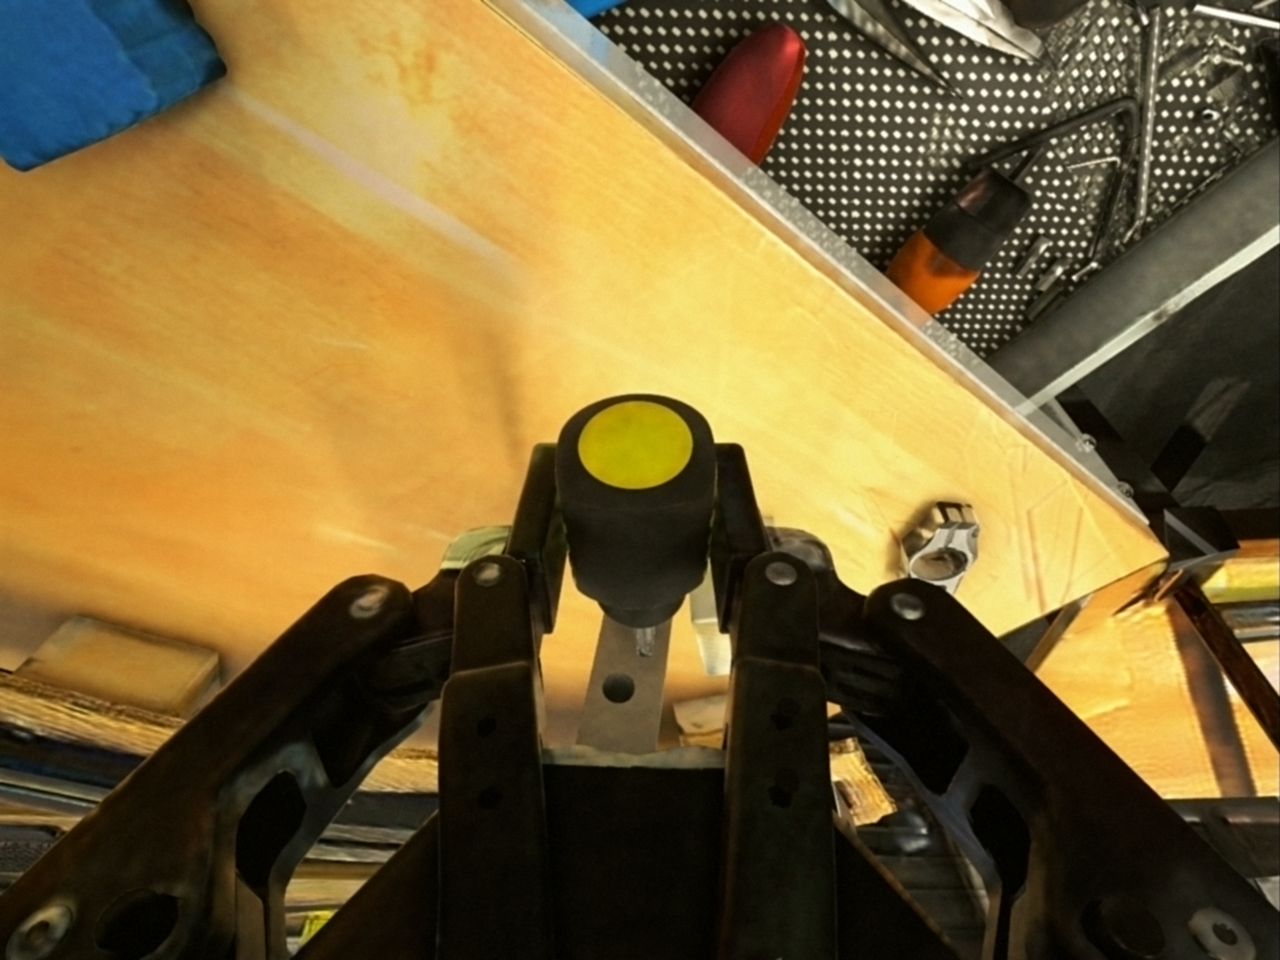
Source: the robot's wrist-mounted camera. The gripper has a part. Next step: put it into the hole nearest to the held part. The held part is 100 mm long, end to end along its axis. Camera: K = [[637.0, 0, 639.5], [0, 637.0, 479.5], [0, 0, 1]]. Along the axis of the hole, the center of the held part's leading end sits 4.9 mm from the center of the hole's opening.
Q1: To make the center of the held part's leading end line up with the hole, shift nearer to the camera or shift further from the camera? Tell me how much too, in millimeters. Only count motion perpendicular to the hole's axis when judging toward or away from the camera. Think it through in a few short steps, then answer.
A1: Leading end at (645, 655), hole at (618, 687)
Gap along the axis ≈ 4.9 mm
Pushed straight in, it lands at (644, 663)
Its miss has a component of 26.8 px further from the camera
Scale that way ≈ 2.98 px/mm
Offset = 26.8 / 2.98 = 9.0 mm
=> nearer, 9.0 mm
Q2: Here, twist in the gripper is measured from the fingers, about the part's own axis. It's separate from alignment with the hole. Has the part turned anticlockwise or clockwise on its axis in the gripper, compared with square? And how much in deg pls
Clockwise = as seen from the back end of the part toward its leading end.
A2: clockwise, 8°
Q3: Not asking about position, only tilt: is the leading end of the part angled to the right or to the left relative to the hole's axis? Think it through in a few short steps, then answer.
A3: Leading end at (645, 655)
50 mm back along its center line: (641, 572)
If it were straight, that would be at (658, 553)
The difference has a component of 15.3 px to the left
At about 4.0 px/mm, that's 15.3 / 4.0 = 3.8 mm
Its back end leans asin(3.8 / 50) = 4° that way, so its leading end points to the right
=> right
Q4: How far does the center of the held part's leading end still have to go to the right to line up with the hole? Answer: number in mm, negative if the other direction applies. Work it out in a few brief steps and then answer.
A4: Leading end at (645, 655), hole at (618, 687)
Gap along the axis ≈ 4.9 mm
Pushed straight in, it lands at (644, 663)
Its miss has a component of 23.5 px to the right
Scale that way ≈ 3.24 px/mm
Offset = 23.5 / 3.24 = 7.3 mm
=> -7.3
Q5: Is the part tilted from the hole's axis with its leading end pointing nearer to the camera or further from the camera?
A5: further
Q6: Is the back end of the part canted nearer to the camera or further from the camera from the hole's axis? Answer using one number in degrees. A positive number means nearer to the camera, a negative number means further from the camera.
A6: 7
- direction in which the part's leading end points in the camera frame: [0.03, 0.62, 0.78]
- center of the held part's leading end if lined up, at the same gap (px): (619, 679)
